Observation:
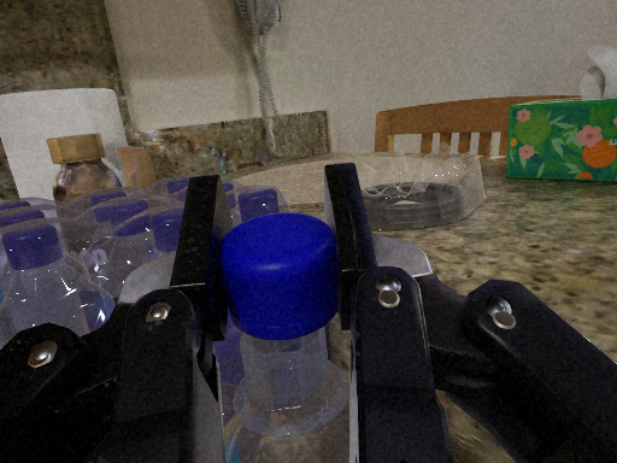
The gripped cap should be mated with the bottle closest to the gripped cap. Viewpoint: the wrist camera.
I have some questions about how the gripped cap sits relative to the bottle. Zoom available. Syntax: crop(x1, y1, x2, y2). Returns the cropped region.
crop(190, 220, 380, 410)
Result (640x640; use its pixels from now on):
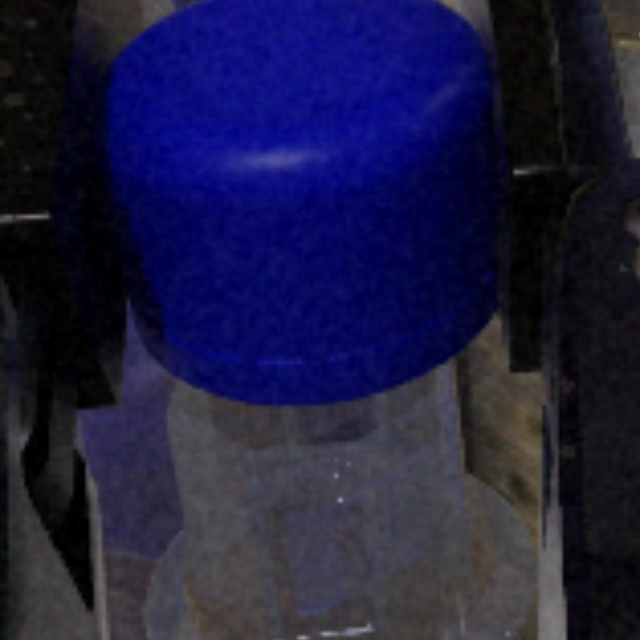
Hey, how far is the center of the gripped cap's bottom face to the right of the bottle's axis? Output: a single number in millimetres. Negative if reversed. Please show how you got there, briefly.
Leading end at [321, 277], bottle at [312, 372]
Gap along the axis ≈ 8.2 mm
Pushed straight on, it lands at [333, 369]
Its miss has a component of 21.6 px right
Scale that way ≈ 12.61 px/mm
Offset = 21.6 / 12.61 = 1.7 mm
Answer: 1.7
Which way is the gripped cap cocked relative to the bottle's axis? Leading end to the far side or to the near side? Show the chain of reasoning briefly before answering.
If it were straight, the gripped cap would be seen about 63° from end-on
It's seen about 53° from end-on
Its rear end leans 63 - 53 = 10° to the near side, so its leading end points to the far side
Answer: far side
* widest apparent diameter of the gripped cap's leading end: 377 px
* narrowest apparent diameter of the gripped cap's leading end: 230 px
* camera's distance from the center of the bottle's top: 11.2 cm
